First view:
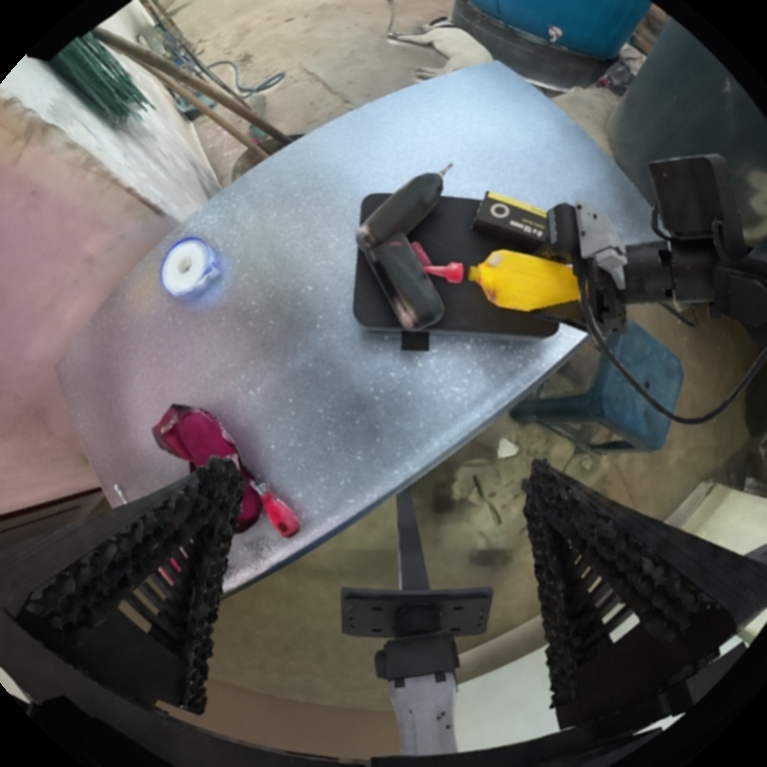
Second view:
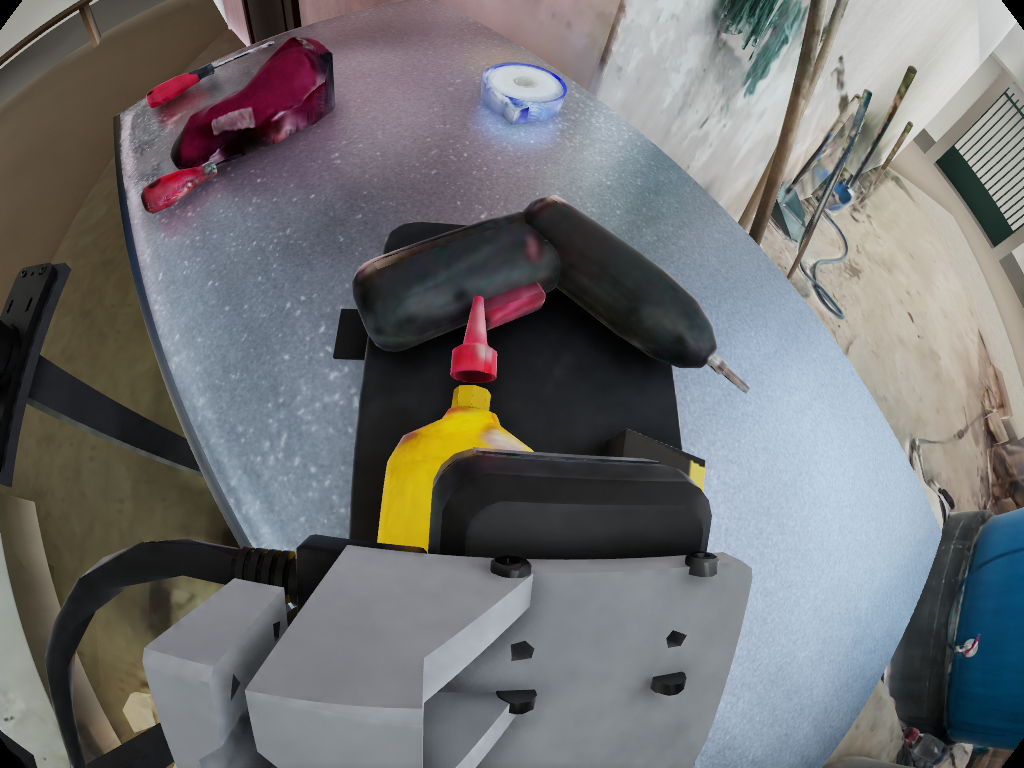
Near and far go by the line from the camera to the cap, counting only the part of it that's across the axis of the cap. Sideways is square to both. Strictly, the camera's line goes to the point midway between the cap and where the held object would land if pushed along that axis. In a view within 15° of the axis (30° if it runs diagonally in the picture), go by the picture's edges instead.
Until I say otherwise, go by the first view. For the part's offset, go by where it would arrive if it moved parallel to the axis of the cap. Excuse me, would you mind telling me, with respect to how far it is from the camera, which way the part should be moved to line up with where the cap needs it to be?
Farther from the camera
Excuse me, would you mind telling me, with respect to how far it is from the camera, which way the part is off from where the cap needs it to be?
Too near the camera
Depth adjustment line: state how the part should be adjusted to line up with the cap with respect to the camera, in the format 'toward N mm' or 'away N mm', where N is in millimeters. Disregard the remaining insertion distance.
away 5 mm
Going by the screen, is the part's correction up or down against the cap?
The correction is down on the screen.
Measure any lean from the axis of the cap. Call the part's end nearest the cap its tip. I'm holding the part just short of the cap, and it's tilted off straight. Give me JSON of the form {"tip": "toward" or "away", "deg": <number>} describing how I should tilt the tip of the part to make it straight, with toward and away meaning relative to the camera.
{"tip": "toward", "deg": 8}
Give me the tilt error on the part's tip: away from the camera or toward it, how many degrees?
Away from the camera, 8°
